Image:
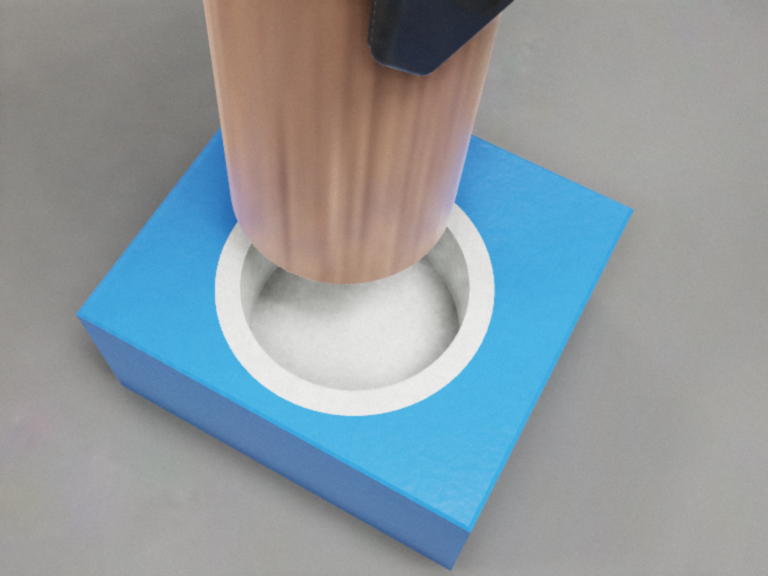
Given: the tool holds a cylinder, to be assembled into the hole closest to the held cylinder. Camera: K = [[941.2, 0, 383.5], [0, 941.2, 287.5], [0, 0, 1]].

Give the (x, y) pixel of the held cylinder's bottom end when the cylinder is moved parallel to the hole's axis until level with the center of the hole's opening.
(343, 207)
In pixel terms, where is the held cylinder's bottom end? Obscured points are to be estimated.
(343, 186)
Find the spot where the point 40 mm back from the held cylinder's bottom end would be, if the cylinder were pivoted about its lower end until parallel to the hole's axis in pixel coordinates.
(339, 51)
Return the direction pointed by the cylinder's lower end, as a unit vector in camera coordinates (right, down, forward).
[-0.07, 0.46, 0.89]
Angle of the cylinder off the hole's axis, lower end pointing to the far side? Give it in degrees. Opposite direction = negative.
-1
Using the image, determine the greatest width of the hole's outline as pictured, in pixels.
229 px
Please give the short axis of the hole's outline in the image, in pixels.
205 px
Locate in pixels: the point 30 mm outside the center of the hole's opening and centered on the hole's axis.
(354, 202)
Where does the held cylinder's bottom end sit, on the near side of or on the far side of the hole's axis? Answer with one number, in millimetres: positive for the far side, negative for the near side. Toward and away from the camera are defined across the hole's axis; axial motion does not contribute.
+17.2
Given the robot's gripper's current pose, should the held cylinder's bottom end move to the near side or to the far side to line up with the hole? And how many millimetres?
near side, 17.2 mm
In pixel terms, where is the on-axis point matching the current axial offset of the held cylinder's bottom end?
(355, 263)
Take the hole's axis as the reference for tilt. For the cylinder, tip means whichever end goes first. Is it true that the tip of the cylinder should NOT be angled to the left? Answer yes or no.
yes
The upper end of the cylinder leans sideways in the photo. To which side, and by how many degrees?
Right, 3°
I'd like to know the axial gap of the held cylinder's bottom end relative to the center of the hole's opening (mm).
8.0 mm
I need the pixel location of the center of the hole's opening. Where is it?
(355, 282)
